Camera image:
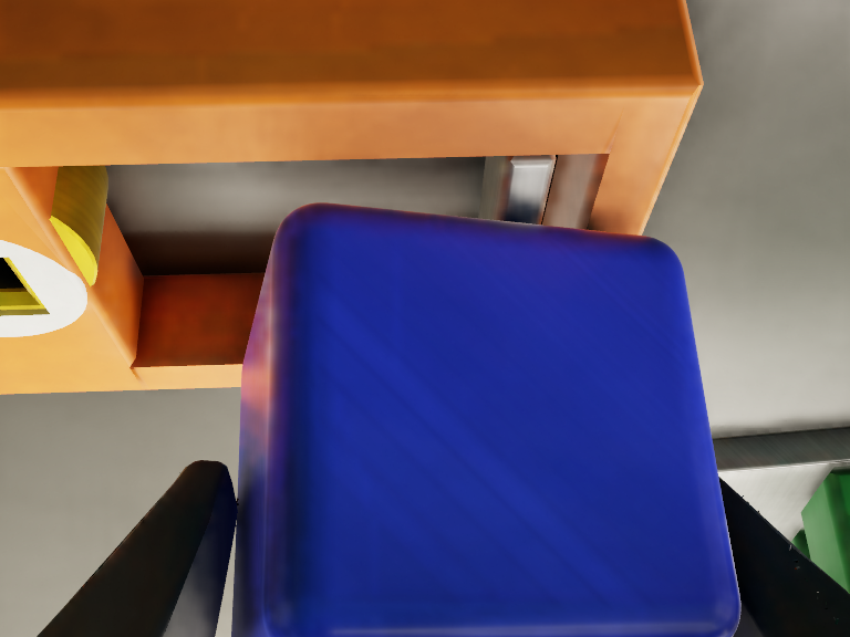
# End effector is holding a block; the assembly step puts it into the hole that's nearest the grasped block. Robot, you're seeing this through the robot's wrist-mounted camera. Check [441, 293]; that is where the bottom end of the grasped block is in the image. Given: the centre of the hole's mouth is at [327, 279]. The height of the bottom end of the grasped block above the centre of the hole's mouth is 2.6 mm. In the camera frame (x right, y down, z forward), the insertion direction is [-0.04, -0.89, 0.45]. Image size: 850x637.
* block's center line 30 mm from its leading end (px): [456, 564]
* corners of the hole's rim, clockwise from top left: [9, 169], [604, 155], [544, 353], [131, 366]
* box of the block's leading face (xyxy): [248, 186, 680, 365]
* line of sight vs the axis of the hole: 61 degrees
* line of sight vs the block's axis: 64 degrees
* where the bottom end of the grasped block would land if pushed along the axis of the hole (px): [440, 273]
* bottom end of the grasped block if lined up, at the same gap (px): [327, 299]
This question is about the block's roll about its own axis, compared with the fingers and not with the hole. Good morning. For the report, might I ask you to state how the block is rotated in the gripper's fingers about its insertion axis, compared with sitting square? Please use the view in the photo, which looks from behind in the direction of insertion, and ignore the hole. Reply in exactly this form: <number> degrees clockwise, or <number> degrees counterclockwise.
12 degrees clockwise
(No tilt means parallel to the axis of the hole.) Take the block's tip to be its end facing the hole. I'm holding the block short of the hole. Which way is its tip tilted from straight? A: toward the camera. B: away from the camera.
A
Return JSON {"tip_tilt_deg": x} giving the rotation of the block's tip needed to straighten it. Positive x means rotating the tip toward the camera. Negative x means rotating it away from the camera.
{"tip_tilt_deg": -2}
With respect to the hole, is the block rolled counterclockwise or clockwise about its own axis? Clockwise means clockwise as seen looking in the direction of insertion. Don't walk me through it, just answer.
clockwise
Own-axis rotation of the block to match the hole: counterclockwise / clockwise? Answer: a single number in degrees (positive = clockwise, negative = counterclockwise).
-14
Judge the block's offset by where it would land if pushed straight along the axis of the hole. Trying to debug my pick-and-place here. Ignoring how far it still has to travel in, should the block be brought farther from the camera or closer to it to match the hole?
Farther
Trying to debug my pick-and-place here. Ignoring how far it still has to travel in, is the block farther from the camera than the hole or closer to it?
Closer
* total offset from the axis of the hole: 12.8 mm
